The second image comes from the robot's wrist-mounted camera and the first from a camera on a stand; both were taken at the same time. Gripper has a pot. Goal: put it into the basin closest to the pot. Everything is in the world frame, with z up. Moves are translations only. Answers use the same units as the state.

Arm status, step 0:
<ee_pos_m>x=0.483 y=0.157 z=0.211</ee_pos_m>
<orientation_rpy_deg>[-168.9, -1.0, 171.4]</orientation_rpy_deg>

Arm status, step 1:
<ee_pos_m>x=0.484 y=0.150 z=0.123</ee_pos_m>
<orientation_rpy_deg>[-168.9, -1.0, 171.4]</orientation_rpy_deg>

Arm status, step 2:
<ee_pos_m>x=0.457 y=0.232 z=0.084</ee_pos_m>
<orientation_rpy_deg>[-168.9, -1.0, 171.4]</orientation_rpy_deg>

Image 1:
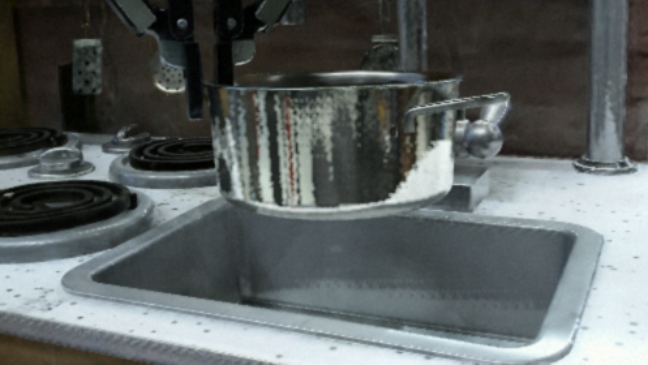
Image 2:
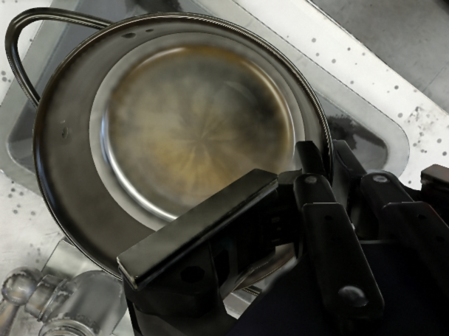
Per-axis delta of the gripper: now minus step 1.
x=-0.027 y=0.082 z=-0.039
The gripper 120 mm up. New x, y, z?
x=0.457 y=0.232 z=0.204
